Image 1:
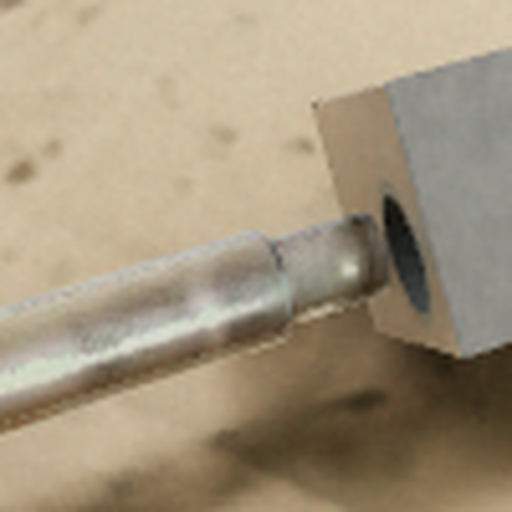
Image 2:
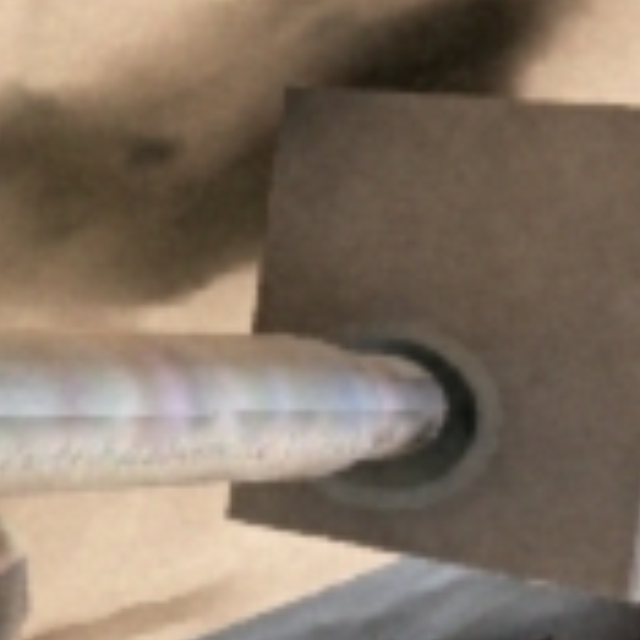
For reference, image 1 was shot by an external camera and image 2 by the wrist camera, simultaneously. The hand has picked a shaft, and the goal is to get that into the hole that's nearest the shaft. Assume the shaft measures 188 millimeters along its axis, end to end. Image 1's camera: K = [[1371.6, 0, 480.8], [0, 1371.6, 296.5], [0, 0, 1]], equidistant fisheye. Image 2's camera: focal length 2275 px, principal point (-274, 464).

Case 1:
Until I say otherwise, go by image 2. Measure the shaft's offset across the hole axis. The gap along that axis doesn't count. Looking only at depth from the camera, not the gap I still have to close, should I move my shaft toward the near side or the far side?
Toward the far side.

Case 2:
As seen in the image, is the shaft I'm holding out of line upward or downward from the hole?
upward

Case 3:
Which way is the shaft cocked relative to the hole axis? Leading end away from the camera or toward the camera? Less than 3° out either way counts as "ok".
ok
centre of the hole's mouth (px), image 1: (405, 254)
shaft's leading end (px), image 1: (378, 251)
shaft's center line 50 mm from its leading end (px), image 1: (47, 355)
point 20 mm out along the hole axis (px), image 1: (277, 297)
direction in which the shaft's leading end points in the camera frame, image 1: [0.89, -0.29, 0.35]
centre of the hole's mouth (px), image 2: (381, 414)
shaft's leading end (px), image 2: (380, 405)
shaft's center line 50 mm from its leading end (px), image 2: (62, 414)
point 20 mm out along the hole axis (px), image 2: (268, 412)
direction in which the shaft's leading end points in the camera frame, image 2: [0.68, -0.03, 0.74]
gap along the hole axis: 3.6 mm
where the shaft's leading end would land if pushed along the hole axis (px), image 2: (399, 405)
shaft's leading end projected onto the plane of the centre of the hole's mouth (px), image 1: (400, 244)
